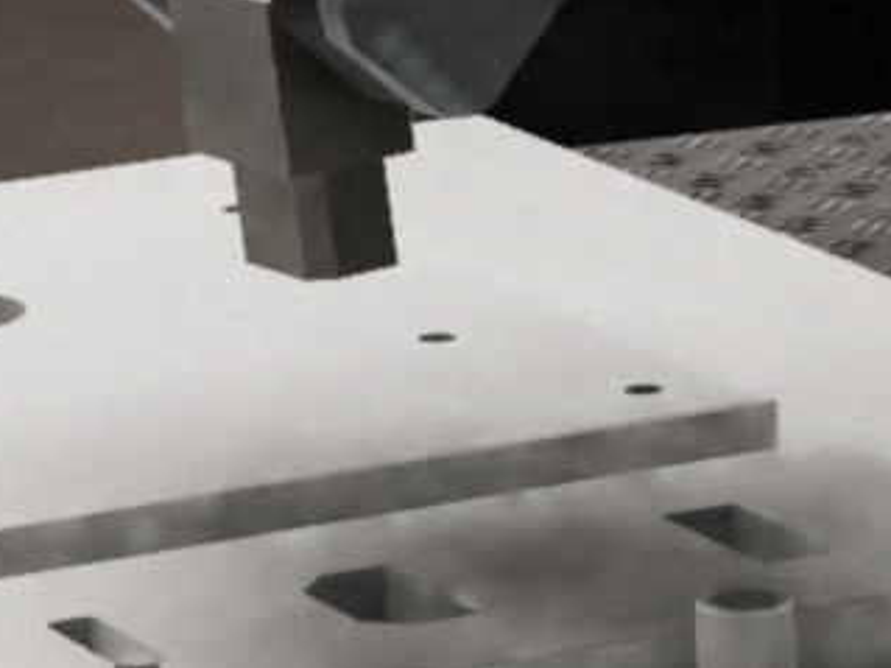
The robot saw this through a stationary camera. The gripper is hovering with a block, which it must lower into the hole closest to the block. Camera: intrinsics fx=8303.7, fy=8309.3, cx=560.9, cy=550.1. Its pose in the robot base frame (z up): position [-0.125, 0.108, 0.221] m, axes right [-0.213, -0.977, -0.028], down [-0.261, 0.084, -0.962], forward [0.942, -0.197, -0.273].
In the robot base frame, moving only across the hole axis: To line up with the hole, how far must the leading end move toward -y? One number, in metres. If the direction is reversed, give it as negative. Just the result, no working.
0.005
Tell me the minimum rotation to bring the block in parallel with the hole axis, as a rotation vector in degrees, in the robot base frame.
[5, -3, 0]
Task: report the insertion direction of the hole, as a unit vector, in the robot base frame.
[0.00, 0.00, -1.00]
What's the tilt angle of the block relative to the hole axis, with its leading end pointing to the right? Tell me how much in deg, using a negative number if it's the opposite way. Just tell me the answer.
6
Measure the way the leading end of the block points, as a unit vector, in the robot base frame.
[-0.05, -0.09, -0.99]
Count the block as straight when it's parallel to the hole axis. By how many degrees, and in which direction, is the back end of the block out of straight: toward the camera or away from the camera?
2°, away from the camera
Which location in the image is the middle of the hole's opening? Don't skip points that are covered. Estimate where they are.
[382, 596]
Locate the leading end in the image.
[317, 262]
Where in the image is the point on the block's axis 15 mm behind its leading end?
[293, 96]
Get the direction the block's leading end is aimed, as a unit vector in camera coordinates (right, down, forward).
[0.13, 0.96, 0.25]
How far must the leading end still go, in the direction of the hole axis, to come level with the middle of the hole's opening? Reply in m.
0.031 m
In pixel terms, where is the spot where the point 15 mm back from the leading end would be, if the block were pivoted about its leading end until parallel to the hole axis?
[310, 96]
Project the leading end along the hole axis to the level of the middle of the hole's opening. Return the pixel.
[329, 597]
